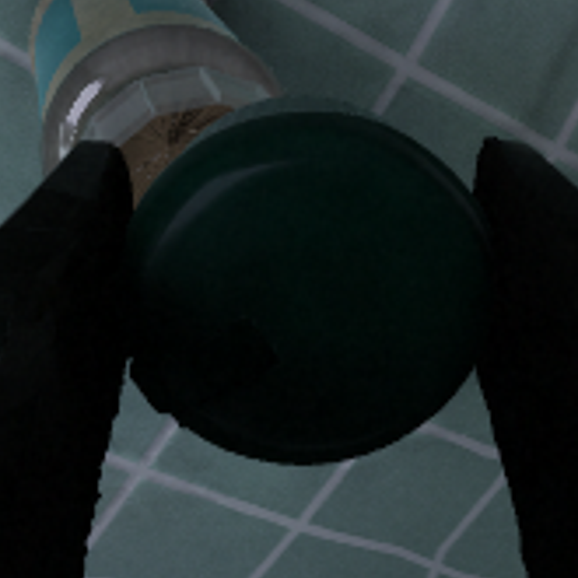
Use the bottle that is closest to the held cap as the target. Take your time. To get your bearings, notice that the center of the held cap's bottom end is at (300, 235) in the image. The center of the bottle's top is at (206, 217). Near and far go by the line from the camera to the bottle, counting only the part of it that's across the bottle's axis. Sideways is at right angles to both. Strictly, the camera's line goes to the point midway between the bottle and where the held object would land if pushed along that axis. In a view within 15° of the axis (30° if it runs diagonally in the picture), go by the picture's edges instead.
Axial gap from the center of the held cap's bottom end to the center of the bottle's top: 0.81 cm
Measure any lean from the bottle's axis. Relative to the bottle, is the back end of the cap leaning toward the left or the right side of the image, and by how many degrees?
Toward the left side, 11 degrees
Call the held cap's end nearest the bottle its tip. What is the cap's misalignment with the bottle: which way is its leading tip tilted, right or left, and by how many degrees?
Right, 11 degrees
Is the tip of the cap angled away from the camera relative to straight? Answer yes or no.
yes
